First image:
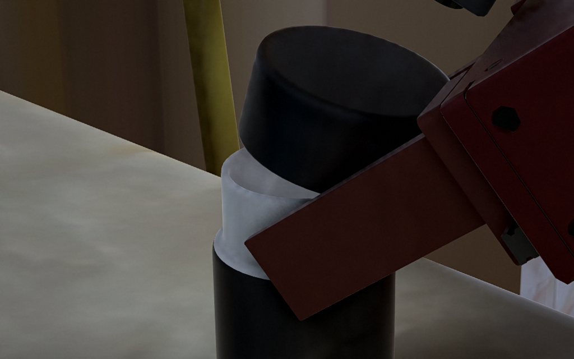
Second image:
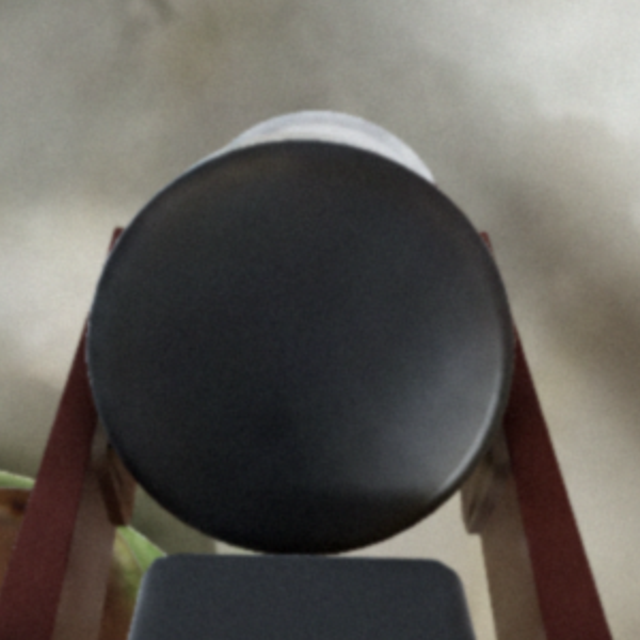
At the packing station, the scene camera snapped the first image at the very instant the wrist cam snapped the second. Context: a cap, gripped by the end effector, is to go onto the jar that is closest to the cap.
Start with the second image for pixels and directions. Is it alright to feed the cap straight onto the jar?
Not yet. Tilt the cap's top 15° toward the top of the picture, pivoting on its leading end. Move the cap 3.0 mm right and 10.0 mm toward the top of the picture. Then slide it straight on.
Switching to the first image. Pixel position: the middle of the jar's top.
[302, 166]
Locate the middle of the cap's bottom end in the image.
[335, 149]
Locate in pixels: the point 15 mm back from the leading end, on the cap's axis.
[351, 96]
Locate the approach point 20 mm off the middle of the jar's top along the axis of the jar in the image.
[301, 93]
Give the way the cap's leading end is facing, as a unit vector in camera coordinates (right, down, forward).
[-0.23, 0.85, 0.47]
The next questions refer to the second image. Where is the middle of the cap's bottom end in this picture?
[297, 307]
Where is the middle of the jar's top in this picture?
[316, 241]
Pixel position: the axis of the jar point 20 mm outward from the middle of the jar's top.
[321, 228]
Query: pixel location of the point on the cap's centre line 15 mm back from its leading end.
[299, 338]
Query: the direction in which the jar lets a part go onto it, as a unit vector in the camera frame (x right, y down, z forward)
[0.02, 0.15, 0.99]
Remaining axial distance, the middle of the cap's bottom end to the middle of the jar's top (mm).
7.2 mm
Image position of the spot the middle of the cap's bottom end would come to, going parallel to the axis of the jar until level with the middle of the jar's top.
[297, 307]
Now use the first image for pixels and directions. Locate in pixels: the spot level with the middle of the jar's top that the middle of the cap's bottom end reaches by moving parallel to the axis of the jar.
[336, 176]
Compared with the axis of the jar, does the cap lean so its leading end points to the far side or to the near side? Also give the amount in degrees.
5° to the far side
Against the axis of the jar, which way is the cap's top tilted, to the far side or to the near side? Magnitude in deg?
5° to the near side
